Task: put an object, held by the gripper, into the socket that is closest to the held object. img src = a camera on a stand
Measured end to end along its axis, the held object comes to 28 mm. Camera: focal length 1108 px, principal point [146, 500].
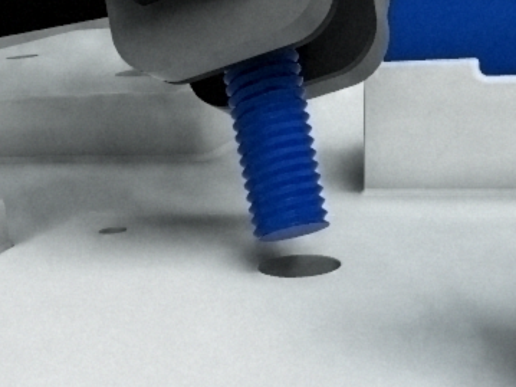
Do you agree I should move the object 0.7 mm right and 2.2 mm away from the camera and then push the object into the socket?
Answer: No. Tilt the object's tail end 9° right and 23° toward the camera, pivoting on its bottom. Then make that move, and slide it straight in.
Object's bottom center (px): [291, 232]
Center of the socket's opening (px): [299, 264]
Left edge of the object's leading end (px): [253, 241]
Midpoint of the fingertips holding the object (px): [252, 3]
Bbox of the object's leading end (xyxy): [254, 222, 330, 243]
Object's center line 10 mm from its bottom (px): [274, 139]
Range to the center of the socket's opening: 12.6 cm
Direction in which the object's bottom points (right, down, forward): [0.19, 0.98, 0.05]
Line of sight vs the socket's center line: 74°
